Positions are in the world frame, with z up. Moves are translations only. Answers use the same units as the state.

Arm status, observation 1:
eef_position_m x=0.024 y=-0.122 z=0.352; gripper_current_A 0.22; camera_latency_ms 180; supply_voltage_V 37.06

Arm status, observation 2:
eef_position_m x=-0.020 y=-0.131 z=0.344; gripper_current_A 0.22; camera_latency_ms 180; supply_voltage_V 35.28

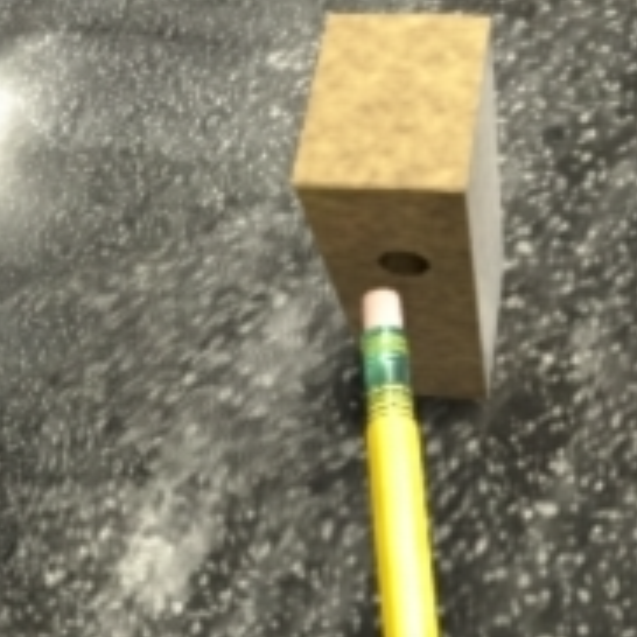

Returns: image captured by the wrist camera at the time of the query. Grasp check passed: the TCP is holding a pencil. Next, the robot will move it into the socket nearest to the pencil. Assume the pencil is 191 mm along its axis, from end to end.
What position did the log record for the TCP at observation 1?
x=0.024 y=-0.122 z=0.352
